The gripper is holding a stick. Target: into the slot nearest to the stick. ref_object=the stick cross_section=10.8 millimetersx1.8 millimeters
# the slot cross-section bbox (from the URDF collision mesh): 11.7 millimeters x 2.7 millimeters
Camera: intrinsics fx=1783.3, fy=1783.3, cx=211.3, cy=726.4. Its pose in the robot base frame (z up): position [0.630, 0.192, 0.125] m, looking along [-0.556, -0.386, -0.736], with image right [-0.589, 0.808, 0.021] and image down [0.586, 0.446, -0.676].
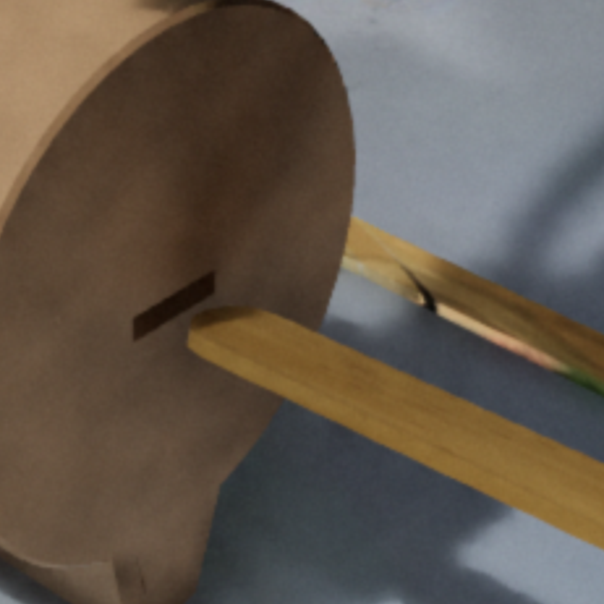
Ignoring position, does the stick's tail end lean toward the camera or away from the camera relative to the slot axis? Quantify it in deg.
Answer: 0°
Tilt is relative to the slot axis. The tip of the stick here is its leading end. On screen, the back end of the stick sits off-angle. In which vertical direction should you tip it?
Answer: Down
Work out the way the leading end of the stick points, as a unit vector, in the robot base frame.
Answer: [-0.07, -1.00, -0.03]
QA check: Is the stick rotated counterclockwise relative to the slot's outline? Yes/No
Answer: No
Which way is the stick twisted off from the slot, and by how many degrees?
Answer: Clockwise, 13°
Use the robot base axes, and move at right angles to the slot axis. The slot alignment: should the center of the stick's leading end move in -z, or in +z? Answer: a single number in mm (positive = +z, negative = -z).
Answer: 0
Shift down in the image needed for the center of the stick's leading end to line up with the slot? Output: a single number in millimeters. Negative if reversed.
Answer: 0
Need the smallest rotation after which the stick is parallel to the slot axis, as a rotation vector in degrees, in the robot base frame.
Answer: [-2, 0, -1]
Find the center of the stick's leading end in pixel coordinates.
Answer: [203, 318]
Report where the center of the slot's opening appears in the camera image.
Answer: [174, 305]
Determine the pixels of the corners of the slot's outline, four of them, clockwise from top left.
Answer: [132, 318], [215, 268], [214, 293], [132, 343]
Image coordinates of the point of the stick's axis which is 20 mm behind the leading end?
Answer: [374, 398]
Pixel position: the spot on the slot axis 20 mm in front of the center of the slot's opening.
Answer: [340, 392]
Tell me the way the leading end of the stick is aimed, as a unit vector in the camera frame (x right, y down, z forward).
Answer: [-0.77, -0.46, 0.45]
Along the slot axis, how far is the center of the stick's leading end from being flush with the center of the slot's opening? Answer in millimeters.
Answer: 3 mm
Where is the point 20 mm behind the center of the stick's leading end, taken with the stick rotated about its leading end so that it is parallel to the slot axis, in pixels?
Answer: [371, 407]
